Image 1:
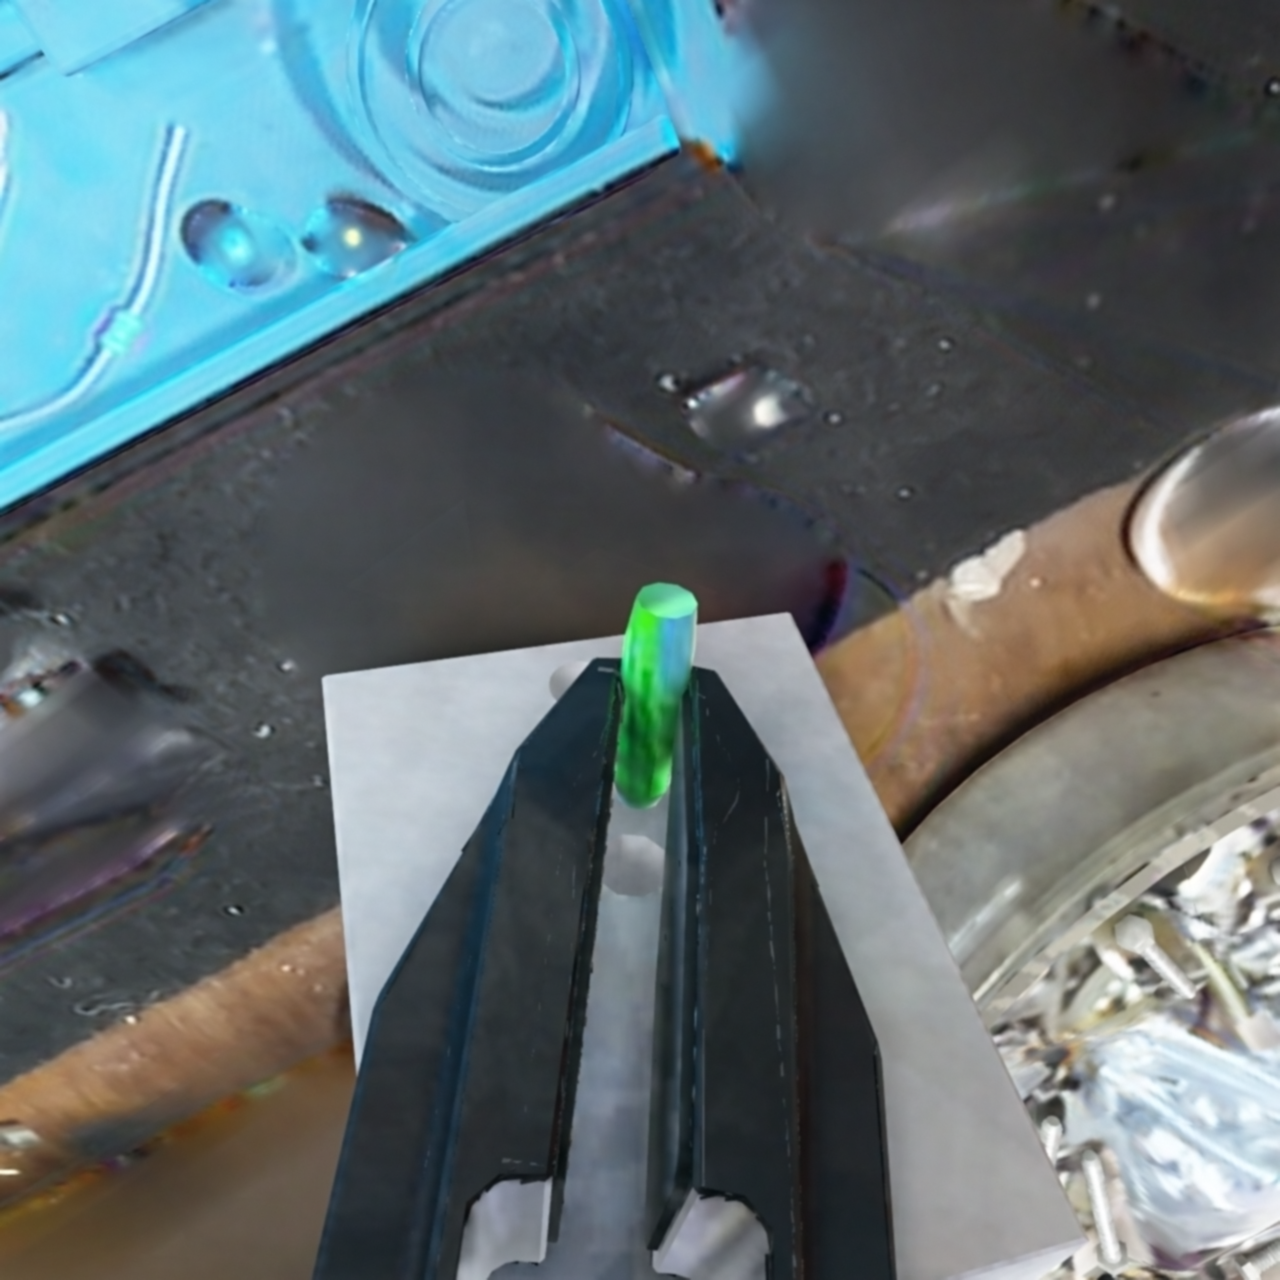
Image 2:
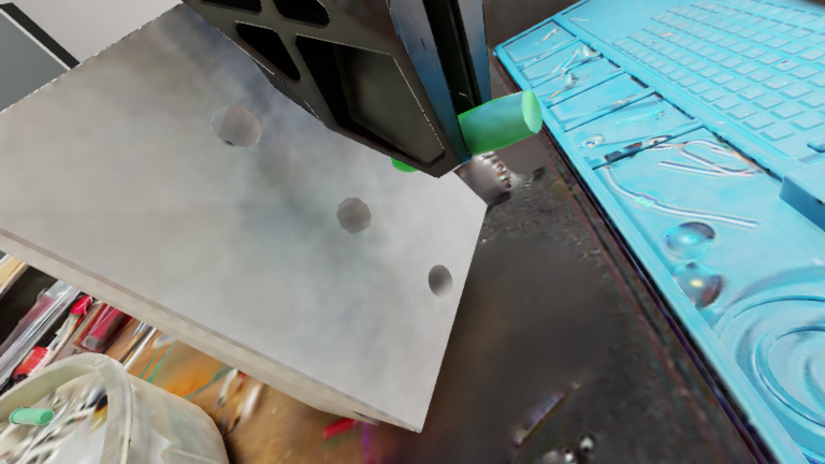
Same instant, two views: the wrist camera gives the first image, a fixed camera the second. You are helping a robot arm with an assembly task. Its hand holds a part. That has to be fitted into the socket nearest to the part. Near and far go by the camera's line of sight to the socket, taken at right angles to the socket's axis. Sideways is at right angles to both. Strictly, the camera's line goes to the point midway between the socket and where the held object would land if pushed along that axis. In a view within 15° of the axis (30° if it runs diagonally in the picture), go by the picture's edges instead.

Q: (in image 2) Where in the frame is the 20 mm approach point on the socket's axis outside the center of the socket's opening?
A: (403, 187)
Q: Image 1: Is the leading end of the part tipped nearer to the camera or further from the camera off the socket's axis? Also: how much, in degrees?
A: Nearer, 10°
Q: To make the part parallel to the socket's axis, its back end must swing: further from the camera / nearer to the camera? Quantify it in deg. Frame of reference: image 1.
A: Nearer, 10°
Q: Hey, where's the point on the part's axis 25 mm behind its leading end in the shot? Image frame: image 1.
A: (670, 612)
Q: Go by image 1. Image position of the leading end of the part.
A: (638, 793)
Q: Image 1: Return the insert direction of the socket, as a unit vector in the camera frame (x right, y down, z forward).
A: [-0.08, 0.68, 0.73]
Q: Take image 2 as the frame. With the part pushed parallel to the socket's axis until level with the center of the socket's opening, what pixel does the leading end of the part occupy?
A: (344, 197)
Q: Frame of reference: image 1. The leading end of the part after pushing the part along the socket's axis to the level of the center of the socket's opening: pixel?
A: (624, 898)
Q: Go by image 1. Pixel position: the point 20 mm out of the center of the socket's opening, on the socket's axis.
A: (645, 774)
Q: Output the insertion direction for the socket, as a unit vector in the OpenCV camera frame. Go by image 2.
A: [-0.62, 0.24, 0.75]
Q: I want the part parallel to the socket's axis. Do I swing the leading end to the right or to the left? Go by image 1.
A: Right
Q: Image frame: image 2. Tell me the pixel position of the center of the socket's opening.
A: (354, 215)
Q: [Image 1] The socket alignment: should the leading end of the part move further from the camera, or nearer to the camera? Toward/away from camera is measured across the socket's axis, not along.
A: Further
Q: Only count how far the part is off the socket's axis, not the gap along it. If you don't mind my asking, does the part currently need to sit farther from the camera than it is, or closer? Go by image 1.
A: farther
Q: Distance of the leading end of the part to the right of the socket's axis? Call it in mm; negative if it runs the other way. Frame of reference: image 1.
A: -0.5
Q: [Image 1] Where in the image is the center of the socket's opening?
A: (632, 865)
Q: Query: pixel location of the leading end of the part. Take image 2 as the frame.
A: (400, 159)
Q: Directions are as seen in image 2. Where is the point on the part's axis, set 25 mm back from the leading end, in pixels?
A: (521, 116)
